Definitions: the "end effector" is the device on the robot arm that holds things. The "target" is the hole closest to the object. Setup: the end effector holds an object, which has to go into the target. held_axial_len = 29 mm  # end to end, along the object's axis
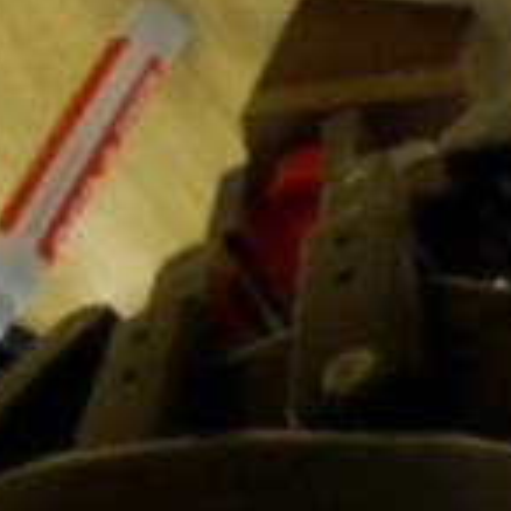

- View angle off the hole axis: 21°
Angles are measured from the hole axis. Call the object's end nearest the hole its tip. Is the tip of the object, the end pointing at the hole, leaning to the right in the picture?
No
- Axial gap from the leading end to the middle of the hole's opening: 1.2 mm
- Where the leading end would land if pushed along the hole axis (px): (314, 177)
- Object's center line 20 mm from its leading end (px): (314, 220)
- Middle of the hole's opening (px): (316, 177)
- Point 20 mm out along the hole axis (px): (310, 216)
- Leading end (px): (314, 180)
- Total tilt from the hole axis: 3°
